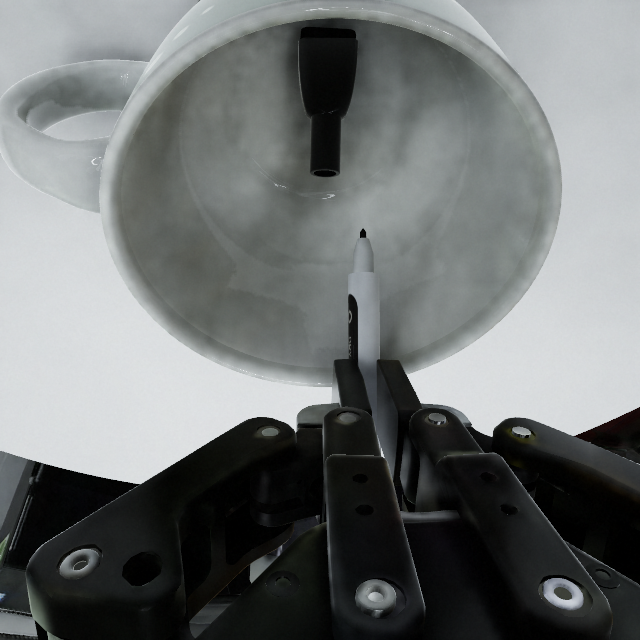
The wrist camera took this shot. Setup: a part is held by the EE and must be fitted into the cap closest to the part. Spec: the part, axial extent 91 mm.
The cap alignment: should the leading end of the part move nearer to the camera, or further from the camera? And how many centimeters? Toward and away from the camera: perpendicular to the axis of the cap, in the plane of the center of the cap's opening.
0.0 cm
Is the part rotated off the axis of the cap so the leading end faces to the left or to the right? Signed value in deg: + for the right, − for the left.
-1
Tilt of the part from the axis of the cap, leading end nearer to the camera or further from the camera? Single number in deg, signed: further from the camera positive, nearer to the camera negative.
7
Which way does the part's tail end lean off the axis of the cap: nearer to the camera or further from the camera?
Nearer
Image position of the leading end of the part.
(363, 227)
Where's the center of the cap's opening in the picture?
(324, 173)
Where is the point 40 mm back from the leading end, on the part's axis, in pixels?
(364, 349)
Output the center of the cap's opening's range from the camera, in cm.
18.8 cm
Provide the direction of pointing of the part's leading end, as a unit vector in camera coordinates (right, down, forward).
[0.00, -0.99, 0.14]
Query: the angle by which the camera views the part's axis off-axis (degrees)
73°
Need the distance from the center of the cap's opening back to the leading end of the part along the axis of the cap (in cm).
1.8 cm
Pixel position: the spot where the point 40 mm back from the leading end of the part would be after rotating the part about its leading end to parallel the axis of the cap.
(360, 349)
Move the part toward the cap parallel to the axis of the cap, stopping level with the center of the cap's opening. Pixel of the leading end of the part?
(364, 173)
